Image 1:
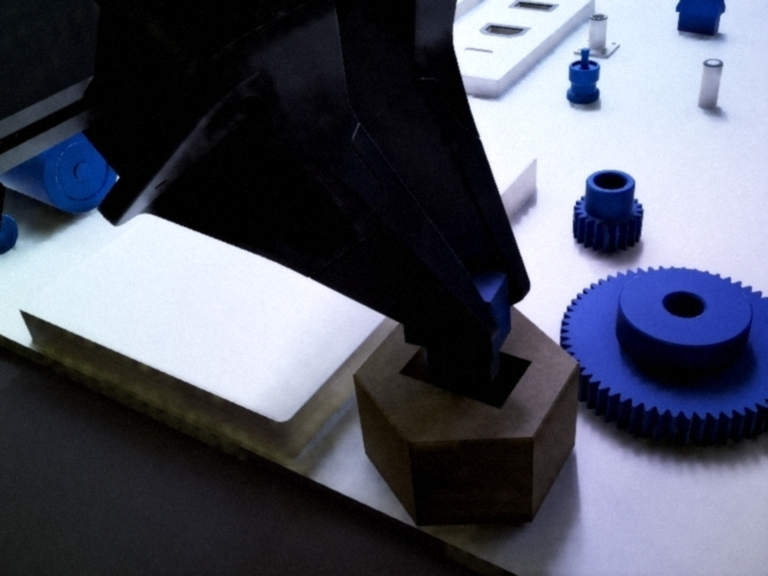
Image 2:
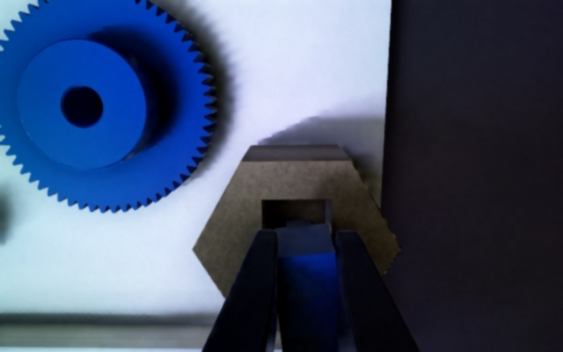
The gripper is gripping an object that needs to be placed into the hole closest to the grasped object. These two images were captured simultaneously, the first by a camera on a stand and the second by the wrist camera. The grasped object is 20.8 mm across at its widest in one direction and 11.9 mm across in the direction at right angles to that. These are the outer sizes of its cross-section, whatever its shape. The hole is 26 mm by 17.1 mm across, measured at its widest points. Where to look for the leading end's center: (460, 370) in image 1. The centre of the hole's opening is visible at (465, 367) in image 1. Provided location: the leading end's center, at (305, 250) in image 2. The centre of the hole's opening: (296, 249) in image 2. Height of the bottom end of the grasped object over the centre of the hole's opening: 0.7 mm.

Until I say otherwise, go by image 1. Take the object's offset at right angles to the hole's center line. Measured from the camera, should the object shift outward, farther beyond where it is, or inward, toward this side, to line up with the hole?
Outward
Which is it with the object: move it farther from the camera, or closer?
Move it farther from the camera, 1.9 mm.
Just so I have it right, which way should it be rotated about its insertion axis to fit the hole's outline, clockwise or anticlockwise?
Clockwise
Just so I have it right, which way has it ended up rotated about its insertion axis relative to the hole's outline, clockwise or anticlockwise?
Anticlockwise
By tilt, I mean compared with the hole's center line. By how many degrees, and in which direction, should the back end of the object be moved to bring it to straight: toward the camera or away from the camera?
2°, toward the camera
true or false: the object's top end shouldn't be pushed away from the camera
true
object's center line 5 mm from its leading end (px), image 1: (459, 354)
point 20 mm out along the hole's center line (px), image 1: (462, 299)
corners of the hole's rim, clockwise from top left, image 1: (434, 330), (532, 361), (500, 409), (398, 373)
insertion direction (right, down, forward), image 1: [0.09, 0.80, 0.60]
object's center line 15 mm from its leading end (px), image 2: (306, 279)
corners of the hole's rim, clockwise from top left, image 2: (261, 199), (331, 199), (330, 297), (263, 298)
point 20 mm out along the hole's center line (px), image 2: (299, 285)
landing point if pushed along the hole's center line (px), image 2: (305, 249)
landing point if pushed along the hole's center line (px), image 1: (460, 373)
